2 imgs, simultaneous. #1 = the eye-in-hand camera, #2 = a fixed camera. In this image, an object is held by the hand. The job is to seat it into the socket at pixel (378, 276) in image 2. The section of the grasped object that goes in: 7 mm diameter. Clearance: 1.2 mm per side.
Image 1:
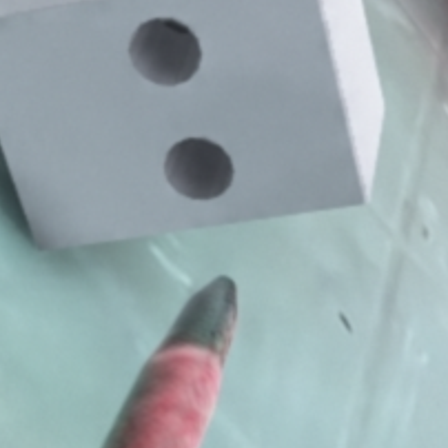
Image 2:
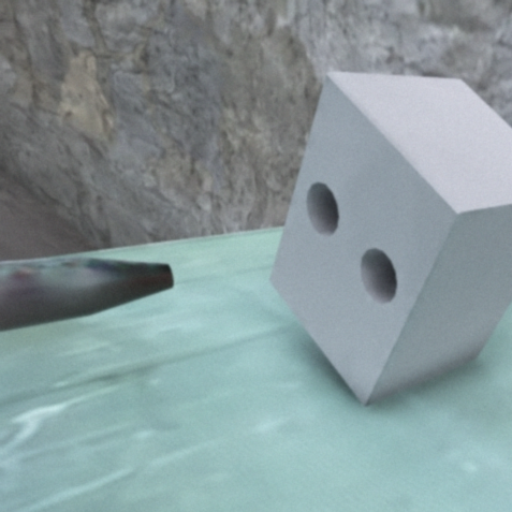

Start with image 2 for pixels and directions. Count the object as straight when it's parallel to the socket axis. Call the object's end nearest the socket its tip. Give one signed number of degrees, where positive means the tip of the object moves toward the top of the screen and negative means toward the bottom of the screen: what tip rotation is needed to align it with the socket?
5
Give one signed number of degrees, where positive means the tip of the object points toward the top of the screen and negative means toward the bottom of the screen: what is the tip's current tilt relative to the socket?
-5
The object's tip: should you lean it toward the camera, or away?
away
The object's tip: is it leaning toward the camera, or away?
toward
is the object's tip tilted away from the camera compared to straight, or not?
no
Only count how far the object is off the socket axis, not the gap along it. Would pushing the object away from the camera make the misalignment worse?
No
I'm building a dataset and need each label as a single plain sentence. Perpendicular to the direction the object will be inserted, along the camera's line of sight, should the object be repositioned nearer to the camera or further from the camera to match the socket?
It should be repositioned further from the camera.
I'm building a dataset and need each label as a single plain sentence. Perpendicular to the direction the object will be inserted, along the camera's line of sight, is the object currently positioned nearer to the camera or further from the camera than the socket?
It is positioned nearer to the camera.
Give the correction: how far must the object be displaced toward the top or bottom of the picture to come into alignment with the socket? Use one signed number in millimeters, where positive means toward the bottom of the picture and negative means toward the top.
+5.9 mm
